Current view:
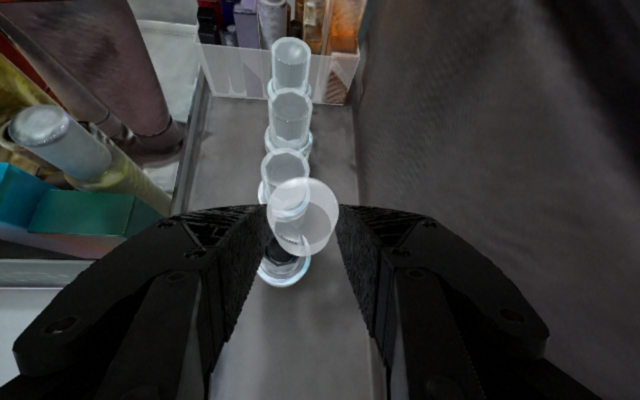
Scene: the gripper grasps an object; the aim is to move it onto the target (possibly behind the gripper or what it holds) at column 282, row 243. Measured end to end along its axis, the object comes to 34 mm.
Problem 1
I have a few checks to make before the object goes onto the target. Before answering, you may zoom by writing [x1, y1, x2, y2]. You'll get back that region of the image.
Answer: [210, 170, 340, 300]
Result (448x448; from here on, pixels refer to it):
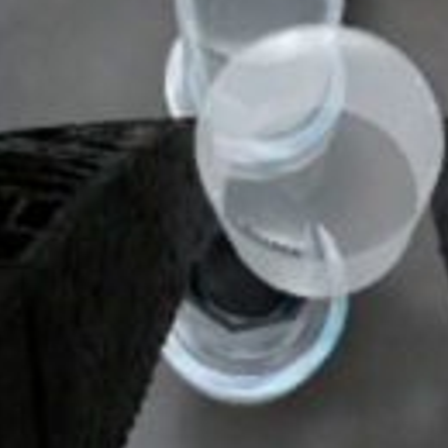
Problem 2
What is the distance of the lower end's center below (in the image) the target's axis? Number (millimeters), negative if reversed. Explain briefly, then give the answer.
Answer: Lower end at (321, 199), target at (250, 254)
Gap along the axis ≈ 10.3 mm
Pushed straight on, it lands at (316, 215)
Its miss has a component of 41.6 px up in the image
Scale that way ≈ 5.8 px/mm
Offset = 41.6 / 5.8 = 7.2 mm
So: -7.2
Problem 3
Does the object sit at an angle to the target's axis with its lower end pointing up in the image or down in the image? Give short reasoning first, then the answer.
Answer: Lower end at (321, 199)
30 mm back along its center line: (320, 144)
If it were straight, that would be at (340, 138)
The difference has a component of 6.5 px down in the image
At about 7.27 px/mm, that's 6.5 / 7.27 = 0.9 mm
Its tail end leans asin(0.9 / 30) = 2° that way, so its lower end points up in the image
So: Up
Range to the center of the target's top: 15.2 cm
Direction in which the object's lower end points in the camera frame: [-0.06, 0.34, 0.94]
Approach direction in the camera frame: [-0.14, 0.36, 0.92]
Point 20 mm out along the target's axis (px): (251, 226)
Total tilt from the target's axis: 5°
